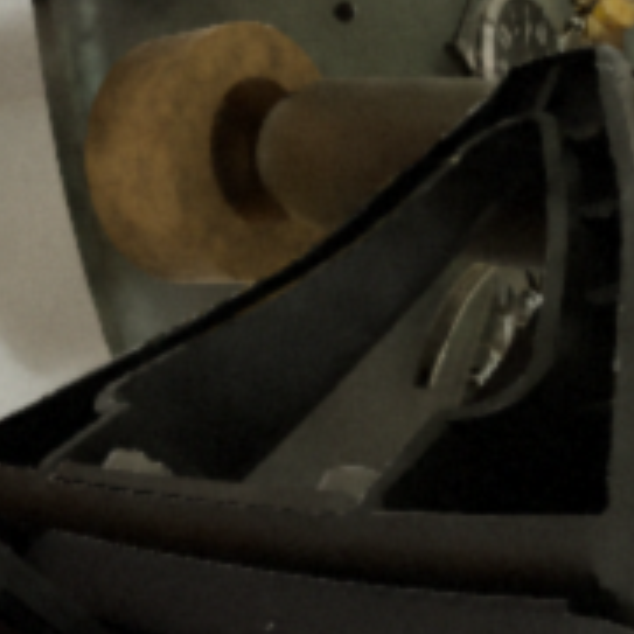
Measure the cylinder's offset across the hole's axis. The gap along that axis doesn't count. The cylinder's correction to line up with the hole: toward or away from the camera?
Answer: Toward
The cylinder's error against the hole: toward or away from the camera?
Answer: Away
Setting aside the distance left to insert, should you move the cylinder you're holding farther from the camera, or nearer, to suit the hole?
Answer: Nearer
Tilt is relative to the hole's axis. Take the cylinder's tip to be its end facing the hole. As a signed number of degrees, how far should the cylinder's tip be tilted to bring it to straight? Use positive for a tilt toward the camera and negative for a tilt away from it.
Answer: +16°
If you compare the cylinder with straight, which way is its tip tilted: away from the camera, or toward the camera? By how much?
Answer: Away from the camera, 16 degrees
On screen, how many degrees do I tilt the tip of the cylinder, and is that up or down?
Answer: 8°, down
